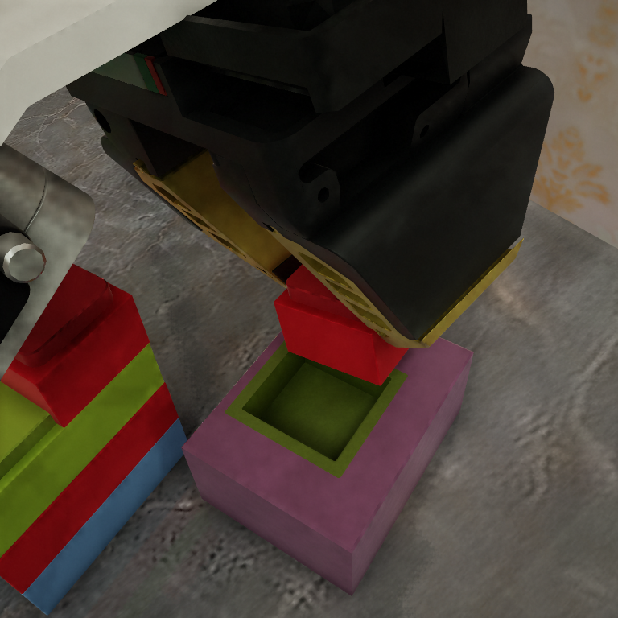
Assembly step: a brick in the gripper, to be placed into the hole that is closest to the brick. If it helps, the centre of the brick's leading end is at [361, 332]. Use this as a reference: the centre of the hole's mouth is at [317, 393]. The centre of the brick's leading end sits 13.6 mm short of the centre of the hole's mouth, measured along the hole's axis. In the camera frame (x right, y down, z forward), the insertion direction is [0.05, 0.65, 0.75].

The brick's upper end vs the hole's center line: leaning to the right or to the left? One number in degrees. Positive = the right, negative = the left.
-8
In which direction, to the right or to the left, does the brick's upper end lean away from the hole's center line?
left
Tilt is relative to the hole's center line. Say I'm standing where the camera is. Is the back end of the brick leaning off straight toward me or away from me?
Away
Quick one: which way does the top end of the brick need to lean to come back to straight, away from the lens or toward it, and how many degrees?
Toward the lens, 8°
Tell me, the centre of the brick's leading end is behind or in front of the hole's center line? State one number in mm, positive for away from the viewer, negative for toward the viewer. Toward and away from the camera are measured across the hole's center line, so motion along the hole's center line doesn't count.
12
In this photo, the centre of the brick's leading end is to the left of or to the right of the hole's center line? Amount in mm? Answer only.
right, 13 mm
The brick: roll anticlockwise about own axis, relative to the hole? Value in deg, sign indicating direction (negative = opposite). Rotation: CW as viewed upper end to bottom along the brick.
-1
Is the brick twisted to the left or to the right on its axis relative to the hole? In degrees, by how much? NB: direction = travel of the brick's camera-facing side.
left, 1 deg
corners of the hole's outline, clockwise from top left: [302, 334], [392, 378], [335, 461], [241, 408]
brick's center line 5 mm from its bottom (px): [359, 319]
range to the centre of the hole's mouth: 19.3 cm
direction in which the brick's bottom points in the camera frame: [0.19, 0.75, 0.64]
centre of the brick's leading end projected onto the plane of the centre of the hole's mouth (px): [361, 360]
